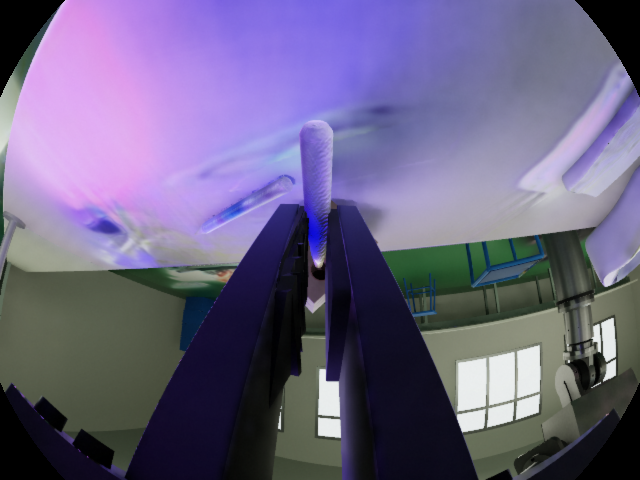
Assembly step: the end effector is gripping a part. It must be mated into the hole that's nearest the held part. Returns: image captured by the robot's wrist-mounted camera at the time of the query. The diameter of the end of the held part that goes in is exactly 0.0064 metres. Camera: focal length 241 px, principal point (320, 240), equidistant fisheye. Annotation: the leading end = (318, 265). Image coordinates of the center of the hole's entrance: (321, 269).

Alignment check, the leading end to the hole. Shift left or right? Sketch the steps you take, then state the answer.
Leading end at (318, 265), hole at (321, 269)
Gap along the axis ≈ 8.8 mm
Pushed straight in, it lands at (317, 271)
Its miss has a component of 3.5 px left
Scale that way ≈ 2.16 px/mm
Offset = 3.5 / 2.16 = 1.6 mm
So: right
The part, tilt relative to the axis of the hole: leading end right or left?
right
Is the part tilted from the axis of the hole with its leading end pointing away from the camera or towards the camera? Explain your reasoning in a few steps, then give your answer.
If it were straight, the part would be seen about 19° from end-on
It's seen about 30° from end-on
Its rear end leans 30 - 19 = 11° away from the camera, so its leading end points towards the camera
So: towards
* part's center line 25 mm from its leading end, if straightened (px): (322, 241)
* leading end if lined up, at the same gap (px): (322, 263)
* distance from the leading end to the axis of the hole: 1.9 mm
